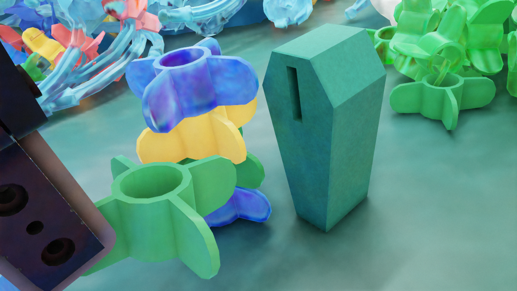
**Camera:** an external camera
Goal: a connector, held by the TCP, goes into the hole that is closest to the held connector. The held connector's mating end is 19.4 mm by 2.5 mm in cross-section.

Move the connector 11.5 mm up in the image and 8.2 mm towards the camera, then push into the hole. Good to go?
Not yet. Tilt the connector's tail end 8° down in the image and 7° away from the camera, pivoting on its leading end. Then make that move, and slide it straight in.

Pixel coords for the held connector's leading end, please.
(234, 173)

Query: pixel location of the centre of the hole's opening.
(294, 95)

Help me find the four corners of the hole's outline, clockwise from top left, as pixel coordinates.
(286, 65), (296, 68), (302, 123), (293, 119)

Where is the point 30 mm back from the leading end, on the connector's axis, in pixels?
(151, 212)

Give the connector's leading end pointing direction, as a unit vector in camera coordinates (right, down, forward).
[0.74, -0.32, 0.59]

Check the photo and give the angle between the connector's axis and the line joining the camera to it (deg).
59°

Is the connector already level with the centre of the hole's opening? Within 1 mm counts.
no

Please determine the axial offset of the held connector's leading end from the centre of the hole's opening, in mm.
32.0 mm

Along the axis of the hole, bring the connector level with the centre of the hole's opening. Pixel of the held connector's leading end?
(300, 129)
